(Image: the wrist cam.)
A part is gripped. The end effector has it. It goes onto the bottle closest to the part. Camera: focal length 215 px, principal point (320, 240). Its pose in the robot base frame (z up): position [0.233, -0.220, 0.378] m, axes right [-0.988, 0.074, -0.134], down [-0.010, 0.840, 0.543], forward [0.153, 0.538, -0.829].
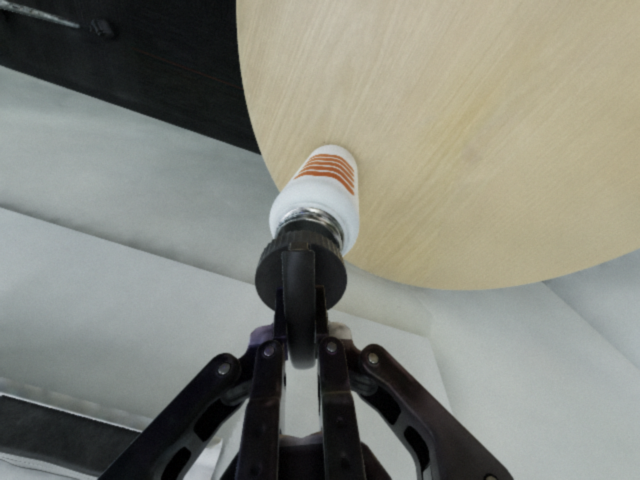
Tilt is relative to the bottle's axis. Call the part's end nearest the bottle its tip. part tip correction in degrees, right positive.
9

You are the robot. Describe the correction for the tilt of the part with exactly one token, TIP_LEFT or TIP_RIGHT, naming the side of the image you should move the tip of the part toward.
TIP_RIGHT

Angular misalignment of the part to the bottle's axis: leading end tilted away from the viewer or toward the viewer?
Away

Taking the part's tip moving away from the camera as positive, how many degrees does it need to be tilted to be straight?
-10°

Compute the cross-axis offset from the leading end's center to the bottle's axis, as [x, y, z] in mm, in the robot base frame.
[-1.8, -8.7, 0.0]

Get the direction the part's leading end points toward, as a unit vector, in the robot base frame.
[0.21, 0.11, -0.97]

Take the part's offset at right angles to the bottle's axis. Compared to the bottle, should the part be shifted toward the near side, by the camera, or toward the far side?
Toward the near side, 9 mm.

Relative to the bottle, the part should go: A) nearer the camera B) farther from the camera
A

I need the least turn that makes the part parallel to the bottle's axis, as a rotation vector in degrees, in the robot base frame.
[-6, 12, 0]

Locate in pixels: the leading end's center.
(301, 268)

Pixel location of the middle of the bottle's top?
(306, 248)

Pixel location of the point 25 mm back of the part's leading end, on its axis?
(301, 287)

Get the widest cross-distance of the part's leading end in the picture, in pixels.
84

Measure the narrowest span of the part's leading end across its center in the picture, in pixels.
71

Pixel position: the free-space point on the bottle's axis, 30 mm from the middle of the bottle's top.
(299, 271)

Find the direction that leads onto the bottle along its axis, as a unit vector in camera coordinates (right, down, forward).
[0.13, -0.54, 0.83]

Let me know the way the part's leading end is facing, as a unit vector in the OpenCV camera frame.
[-0.07, -0.44, 0.90]

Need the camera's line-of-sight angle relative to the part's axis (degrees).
33

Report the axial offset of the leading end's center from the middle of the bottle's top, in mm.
16

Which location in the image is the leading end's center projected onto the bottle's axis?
(302, 259)

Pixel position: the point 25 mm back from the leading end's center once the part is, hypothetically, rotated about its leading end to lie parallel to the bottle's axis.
(294, 290)

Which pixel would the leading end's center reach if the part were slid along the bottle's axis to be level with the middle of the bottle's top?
(305, 256)
